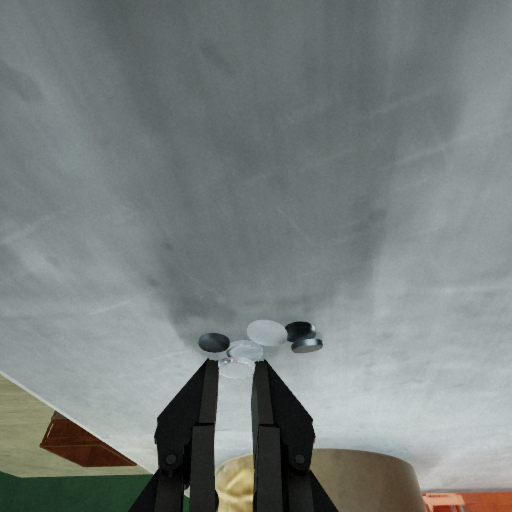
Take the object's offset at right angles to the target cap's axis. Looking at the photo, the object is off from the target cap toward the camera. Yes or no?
Yes
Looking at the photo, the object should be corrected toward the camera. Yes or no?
No
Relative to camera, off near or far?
Near
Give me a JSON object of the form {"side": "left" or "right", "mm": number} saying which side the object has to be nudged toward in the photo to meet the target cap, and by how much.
{"side": "right", "mm": 4}
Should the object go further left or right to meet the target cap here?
right
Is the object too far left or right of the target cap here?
left
